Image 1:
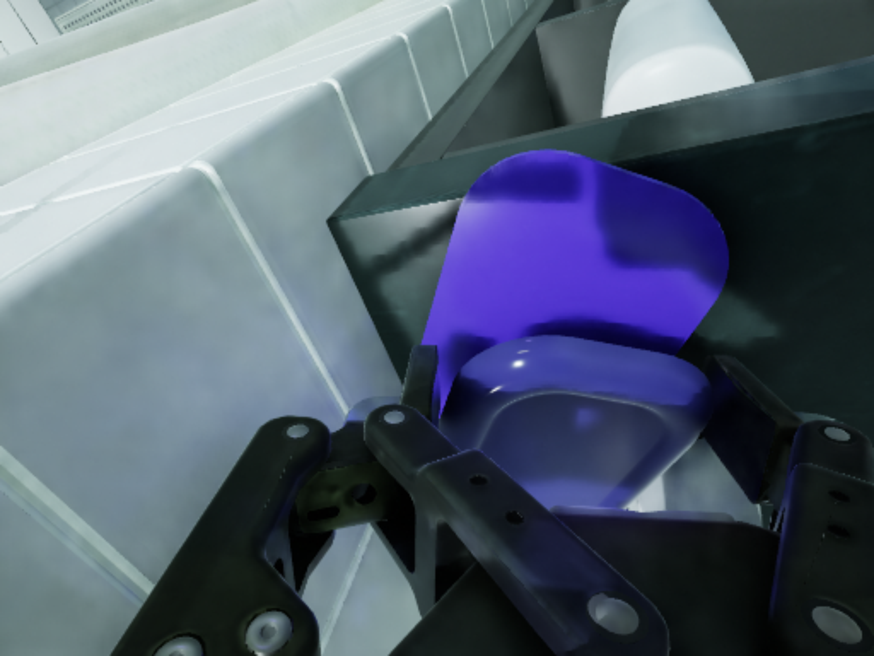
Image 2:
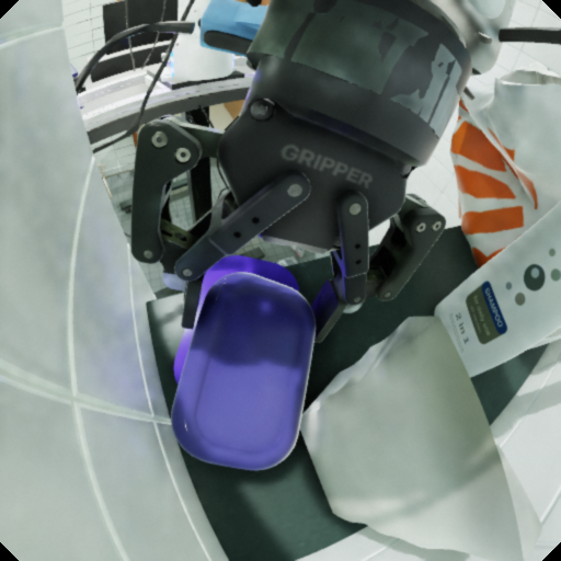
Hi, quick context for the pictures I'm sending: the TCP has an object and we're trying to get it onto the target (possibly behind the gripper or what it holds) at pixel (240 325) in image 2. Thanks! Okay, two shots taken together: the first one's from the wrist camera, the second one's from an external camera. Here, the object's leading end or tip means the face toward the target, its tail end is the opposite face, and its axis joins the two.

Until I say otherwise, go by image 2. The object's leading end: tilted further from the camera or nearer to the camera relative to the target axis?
further

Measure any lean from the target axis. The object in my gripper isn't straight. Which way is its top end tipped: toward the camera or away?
Toward the camera.

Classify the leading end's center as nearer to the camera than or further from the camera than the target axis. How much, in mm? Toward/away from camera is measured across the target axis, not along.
32.6 mm nearer

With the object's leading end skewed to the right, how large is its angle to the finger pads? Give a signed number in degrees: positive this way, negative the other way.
0

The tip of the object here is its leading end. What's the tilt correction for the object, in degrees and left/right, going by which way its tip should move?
13° right
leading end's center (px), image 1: (539, 461)
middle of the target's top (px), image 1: (542, 342)
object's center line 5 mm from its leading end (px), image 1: (540, 476)
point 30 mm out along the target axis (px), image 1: (527, 416)
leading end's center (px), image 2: (249, 368)
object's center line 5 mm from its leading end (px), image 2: (252, 367)
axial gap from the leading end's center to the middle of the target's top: 17.4 mm
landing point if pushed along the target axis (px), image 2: (248, 375)
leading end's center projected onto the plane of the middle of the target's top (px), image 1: (546, 420)
